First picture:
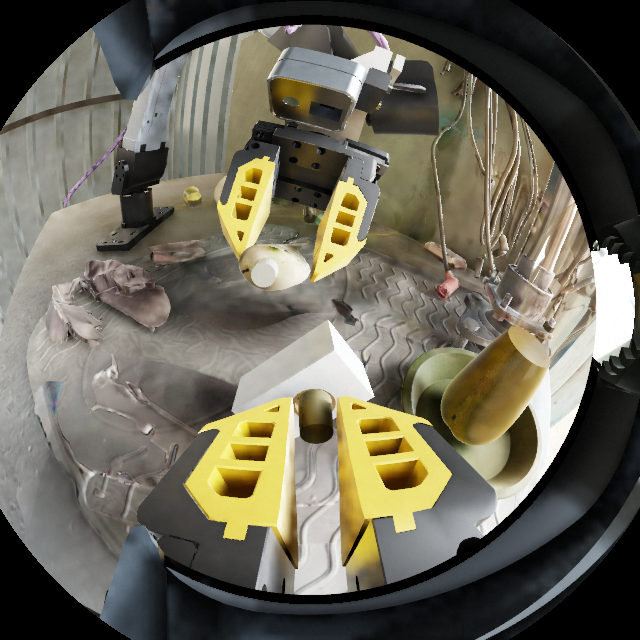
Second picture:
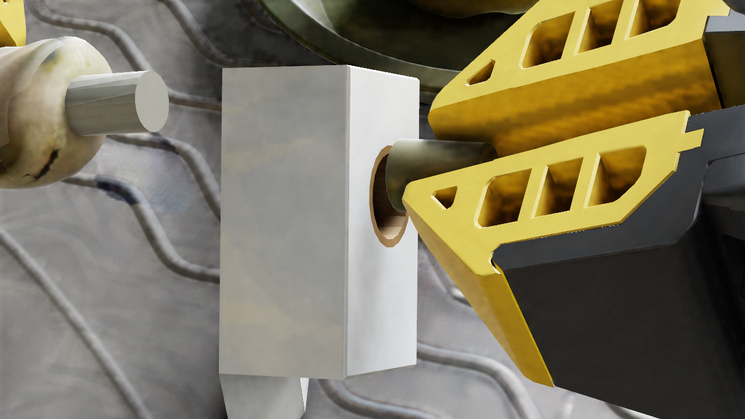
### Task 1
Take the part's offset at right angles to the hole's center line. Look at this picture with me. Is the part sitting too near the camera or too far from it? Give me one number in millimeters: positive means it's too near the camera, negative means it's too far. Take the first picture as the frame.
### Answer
+6.4 mm
